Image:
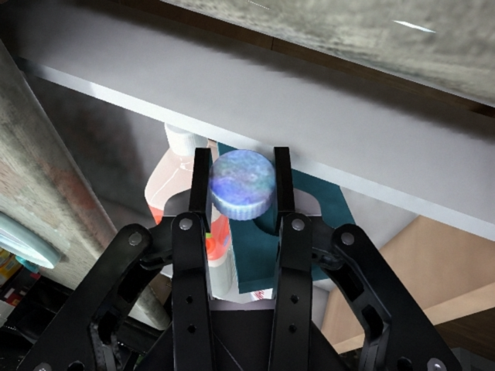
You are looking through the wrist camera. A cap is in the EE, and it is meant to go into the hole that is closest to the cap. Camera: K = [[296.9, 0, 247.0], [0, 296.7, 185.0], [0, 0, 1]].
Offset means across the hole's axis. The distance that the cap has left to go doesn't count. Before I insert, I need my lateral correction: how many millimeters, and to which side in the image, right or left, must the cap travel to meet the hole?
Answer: 20.8 mm, right
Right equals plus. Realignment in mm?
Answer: 20.8 mm
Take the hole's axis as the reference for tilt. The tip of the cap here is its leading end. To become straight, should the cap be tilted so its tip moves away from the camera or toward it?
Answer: It should be tilted so its tip moves toward the camera.
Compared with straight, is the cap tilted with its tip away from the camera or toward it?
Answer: It's tilted with its tip away from the camera.
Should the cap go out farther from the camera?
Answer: Yes
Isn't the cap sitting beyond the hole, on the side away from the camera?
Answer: No
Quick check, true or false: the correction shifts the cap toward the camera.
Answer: False
